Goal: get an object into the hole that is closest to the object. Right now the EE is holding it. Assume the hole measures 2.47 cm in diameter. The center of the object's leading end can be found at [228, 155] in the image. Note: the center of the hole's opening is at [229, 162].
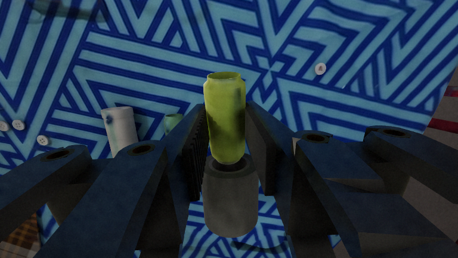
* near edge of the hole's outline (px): [229, 171]
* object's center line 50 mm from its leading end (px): [224, 86]
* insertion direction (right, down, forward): [0.03, 0.96, 0.27]
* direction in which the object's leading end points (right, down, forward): [0.04, 0.86, 0.51]
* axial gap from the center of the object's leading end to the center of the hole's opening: 4.3 mm
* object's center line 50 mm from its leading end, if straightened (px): [225, 83]
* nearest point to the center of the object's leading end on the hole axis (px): [229, 157]
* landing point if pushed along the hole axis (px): [228, 161]
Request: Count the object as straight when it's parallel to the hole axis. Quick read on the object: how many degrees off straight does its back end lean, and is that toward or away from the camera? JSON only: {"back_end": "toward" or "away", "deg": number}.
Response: {"back_end": "toward", "deg": 15}
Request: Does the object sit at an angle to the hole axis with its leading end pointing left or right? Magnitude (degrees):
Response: right, 1°
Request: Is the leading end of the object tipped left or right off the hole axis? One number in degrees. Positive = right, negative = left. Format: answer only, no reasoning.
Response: 1
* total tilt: 15°
